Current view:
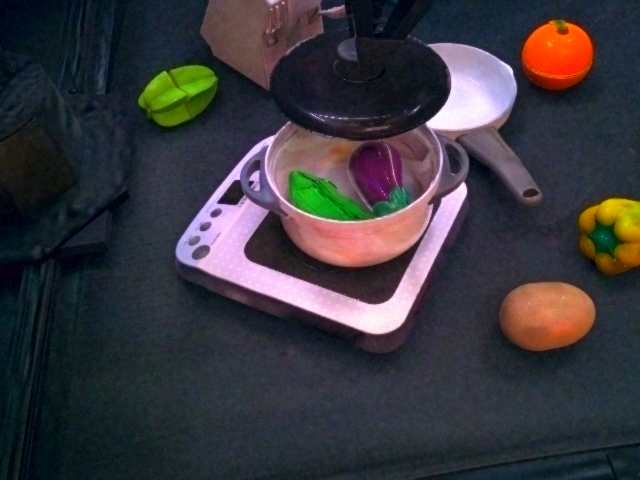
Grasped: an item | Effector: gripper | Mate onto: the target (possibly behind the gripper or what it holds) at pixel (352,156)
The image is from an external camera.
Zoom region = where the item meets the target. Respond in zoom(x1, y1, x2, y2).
zoom(120, 0, 500, 380)
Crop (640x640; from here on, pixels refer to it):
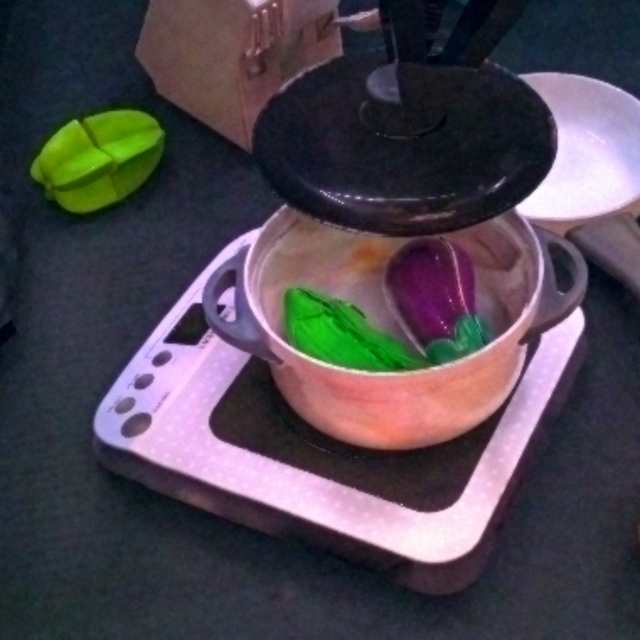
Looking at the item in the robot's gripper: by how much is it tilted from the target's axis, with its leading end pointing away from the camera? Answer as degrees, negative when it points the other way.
-1
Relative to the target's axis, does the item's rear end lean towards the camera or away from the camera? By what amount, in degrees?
away, 1°
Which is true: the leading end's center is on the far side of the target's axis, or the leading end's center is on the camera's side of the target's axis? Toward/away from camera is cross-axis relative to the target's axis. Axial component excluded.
far side
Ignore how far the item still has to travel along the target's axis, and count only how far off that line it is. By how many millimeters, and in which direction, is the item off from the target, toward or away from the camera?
29 mm away from the camera
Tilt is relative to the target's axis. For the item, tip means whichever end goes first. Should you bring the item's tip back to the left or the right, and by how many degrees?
The right, 2°
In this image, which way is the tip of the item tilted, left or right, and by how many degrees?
Left, 2 degrees
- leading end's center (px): [403, 140]
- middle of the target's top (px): [392, 263]
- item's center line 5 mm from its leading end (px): [403, 129]
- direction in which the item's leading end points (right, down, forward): [0.05, 0.66, 0.75]
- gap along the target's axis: 36 mm
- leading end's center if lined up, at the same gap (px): [388, 190]
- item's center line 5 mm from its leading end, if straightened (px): [402, 129]
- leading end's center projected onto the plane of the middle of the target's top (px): [406, 212]
